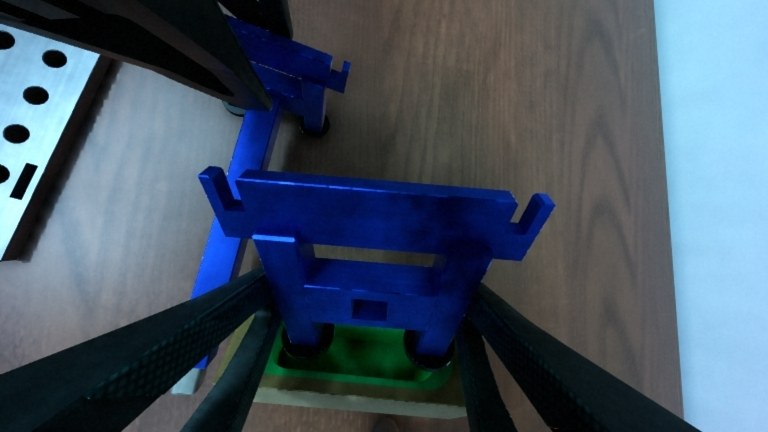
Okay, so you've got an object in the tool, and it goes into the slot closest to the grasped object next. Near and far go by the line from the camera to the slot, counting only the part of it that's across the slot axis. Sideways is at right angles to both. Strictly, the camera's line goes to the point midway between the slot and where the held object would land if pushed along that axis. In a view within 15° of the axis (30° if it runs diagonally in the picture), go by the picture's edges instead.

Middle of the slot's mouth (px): (356, 343)
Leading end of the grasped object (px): (368, 339)
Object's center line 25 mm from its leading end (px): (370, 308)
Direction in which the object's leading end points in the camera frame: [-0.07, 0.77, 0.63]
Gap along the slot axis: 7 mm
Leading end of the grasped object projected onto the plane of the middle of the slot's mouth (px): (366, 344)
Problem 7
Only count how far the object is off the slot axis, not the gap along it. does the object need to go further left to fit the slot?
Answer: yes
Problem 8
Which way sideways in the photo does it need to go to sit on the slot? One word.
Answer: left
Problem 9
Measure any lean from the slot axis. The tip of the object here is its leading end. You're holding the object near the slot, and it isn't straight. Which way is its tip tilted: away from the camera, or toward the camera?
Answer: toward
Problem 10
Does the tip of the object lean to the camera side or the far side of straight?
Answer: It leans to the camera side, by 6°.
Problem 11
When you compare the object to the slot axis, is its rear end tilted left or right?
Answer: Left
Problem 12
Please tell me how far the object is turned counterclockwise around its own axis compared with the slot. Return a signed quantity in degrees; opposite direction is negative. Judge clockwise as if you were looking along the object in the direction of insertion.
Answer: -1
